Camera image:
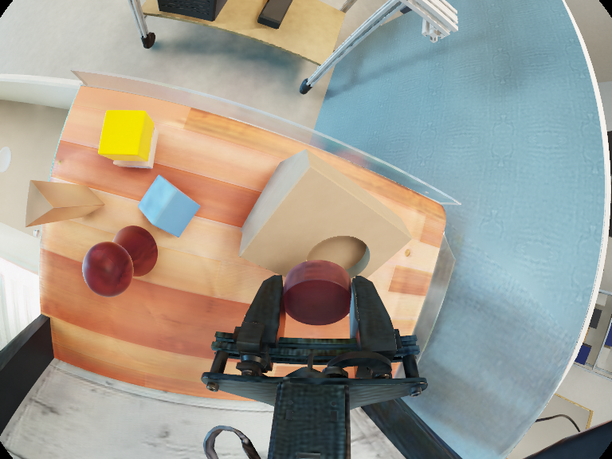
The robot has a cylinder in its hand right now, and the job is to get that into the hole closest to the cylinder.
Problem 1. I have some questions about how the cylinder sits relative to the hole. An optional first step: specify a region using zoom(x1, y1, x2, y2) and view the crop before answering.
zoom(210, 160, 400, 350)
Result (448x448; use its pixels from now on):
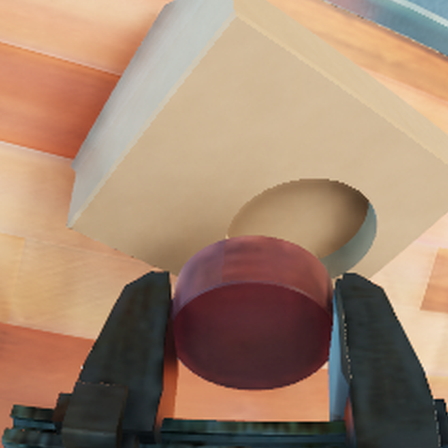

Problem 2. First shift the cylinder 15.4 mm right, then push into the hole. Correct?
Not yet. Tilt the cylinder's back end 6 degrees right and 7 degrees to the far side, pivoting on its leading end. Then make that move, and slide it straight in.
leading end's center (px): x=254, y=294
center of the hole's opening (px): x=302, y=238
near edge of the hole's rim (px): x=294, y=180
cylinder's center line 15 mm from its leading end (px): x=253, y=337
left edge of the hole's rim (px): x=227, y=252
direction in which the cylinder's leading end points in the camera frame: [0.05, -0.53, 0.84]

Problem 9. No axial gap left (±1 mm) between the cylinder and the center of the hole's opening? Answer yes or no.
no
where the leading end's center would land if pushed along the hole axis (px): x=247, y=248
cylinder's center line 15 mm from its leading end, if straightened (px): x=260, y=341
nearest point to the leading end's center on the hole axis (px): x=313, y=283
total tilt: 9 degrees
